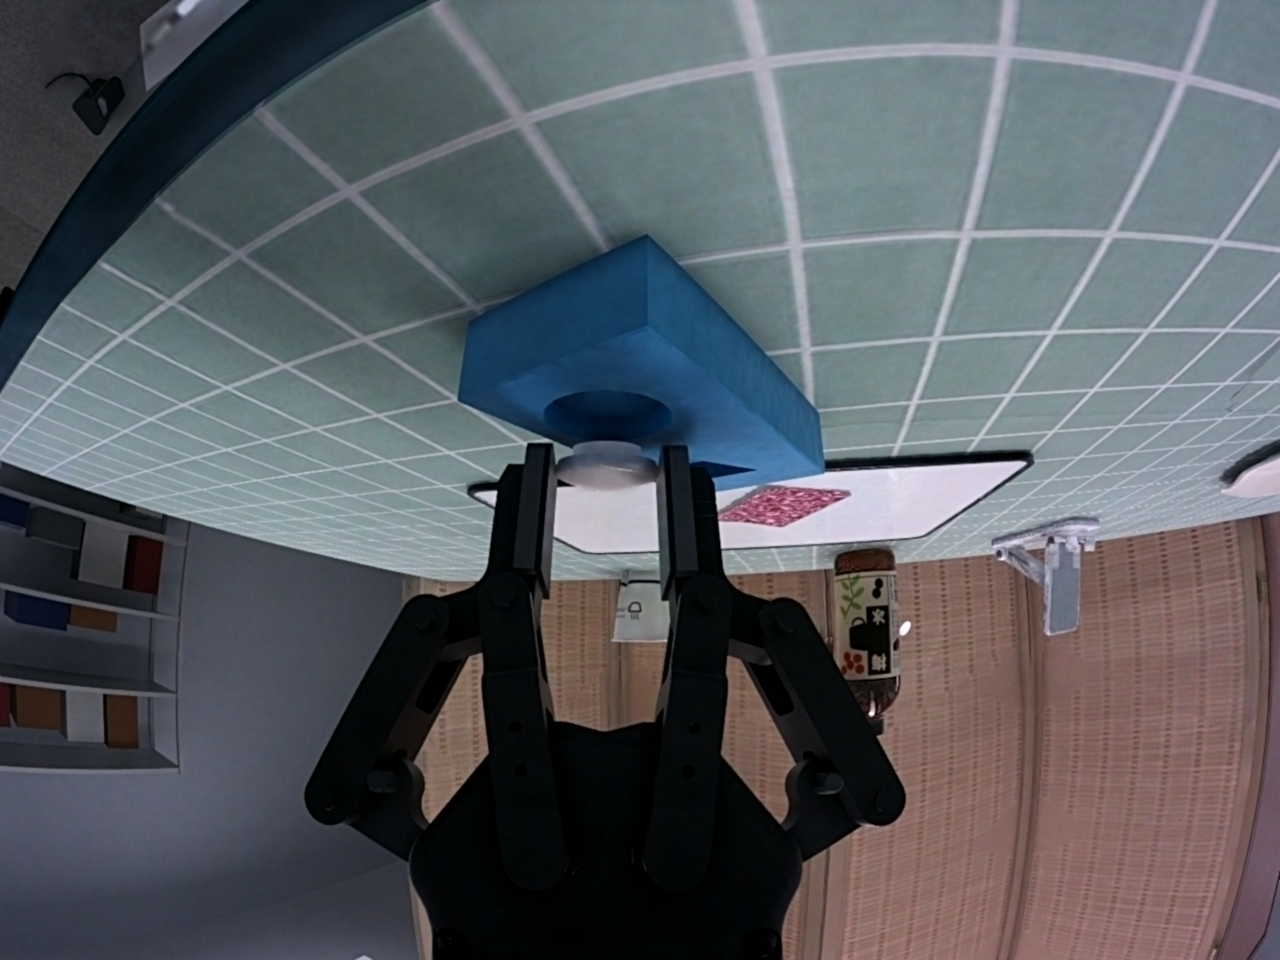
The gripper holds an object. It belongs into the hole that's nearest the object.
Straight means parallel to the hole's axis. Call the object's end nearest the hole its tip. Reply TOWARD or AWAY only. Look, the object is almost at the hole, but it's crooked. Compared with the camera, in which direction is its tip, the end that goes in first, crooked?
TOWARD
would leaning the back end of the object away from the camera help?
no
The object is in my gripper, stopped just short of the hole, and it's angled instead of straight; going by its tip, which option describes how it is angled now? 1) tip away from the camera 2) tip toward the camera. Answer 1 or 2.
2
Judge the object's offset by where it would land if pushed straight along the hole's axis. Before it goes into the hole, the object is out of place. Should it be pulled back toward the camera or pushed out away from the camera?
Pulled back
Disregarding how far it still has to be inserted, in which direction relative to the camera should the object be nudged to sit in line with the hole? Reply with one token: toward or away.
toward
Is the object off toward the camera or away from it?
away
